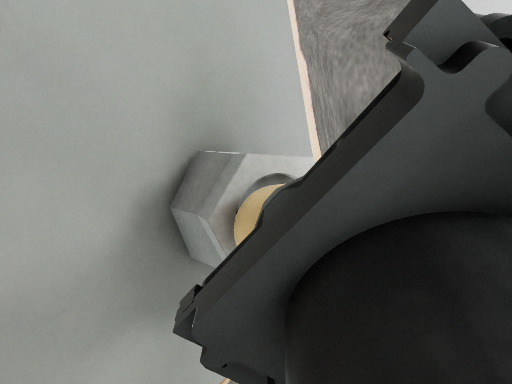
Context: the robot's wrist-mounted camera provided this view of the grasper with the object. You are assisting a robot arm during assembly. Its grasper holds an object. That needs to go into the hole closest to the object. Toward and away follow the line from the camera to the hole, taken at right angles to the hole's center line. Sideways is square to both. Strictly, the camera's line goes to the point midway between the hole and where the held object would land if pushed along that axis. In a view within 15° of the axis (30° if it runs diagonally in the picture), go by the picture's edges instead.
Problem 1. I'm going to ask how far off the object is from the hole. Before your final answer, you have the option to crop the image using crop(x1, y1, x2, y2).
crop(150, 150, 350, 350)
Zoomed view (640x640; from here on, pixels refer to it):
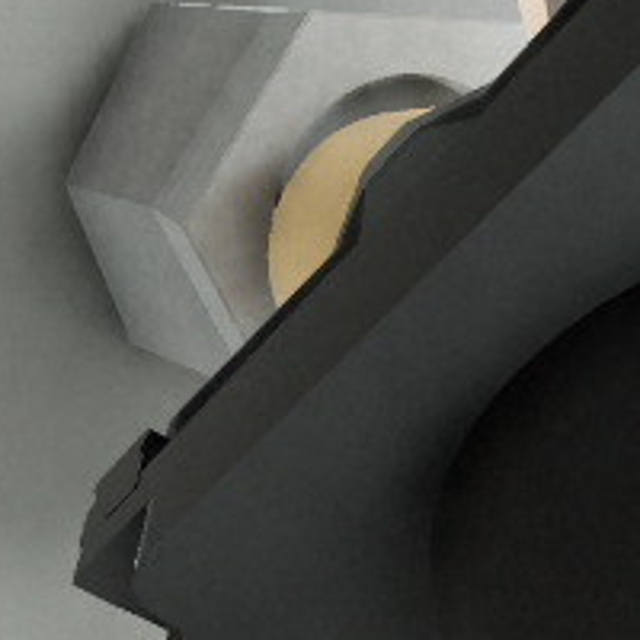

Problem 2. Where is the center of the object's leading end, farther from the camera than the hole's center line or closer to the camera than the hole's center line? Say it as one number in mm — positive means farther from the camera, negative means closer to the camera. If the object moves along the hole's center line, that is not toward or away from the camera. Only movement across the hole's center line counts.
-5.0

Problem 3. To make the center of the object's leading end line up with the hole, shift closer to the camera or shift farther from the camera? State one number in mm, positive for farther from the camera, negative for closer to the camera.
+5.0

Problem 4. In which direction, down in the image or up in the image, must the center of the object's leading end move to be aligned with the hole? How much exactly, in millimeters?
6.3 mm up

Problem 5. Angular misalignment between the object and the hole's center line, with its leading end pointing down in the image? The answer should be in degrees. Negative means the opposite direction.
-1

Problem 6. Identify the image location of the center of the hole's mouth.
[411, 221]

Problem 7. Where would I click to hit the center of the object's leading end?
[393, 246]

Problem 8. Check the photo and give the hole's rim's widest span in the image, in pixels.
297

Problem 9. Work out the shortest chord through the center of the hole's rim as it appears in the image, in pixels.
261

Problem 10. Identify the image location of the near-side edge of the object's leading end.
[276, 201]

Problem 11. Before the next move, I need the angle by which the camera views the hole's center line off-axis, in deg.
28

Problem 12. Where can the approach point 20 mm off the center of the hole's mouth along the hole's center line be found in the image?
[455, 237]

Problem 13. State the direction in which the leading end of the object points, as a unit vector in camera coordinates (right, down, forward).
[-0.38, -0.10, 0.92]

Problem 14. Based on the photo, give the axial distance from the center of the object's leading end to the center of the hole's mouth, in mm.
5.8

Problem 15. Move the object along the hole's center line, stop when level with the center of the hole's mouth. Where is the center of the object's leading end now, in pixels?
[382, 241]
